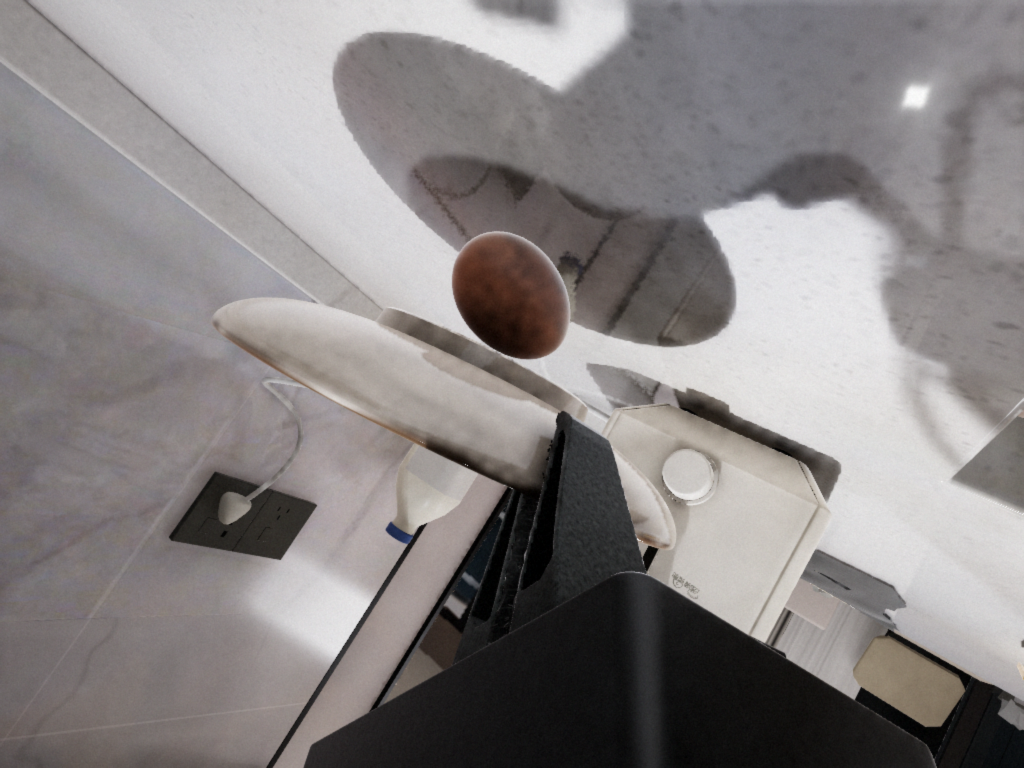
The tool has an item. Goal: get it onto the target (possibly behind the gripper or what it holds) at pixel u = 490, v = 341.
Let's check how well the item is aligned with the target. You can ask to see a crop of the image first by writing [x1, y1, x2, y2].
[350, 210, 670, 530]
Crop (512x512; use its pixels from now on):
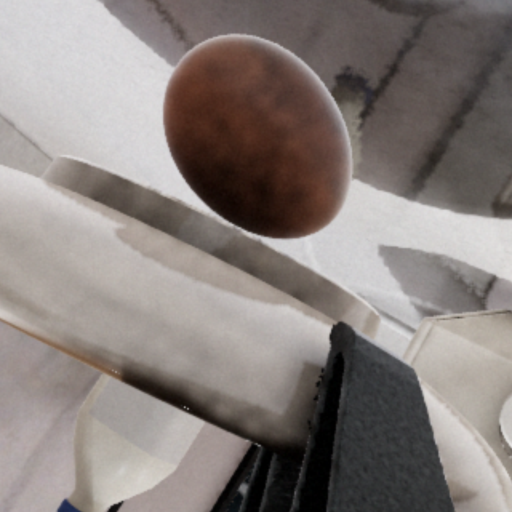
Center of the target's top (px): (224,210)
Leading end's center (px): (222,240)
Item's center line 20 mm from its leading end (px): (185,313)
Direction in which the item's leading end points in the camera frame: [0.45, -0.89, 0.07]
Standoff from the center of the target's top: 7.3 mm
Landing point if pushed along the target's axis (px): (238,215)
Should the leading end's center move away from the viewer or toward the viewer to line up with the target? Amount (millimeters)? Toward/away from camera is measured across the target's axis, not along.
4.5 mm away
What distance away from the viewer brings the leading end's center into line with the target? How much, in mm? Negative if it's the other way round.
+4.5
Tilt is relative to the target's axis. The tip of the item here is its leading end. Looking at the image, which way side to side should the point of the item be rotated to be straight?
Right
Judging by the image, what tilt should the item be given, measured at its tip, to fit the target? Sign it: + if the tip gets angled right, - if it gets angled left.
6°
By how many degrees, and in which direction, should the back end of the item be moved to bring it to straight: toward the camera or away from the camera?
4°, toward the camera
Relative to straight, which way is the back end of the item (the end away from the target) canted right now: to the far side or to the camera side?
Far side
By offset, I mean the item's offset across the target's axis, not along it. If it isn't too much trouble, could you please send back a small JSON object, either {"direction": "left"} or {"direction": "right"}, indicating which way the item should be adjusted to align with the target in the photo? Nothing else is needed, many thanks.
{"direction": "left"}
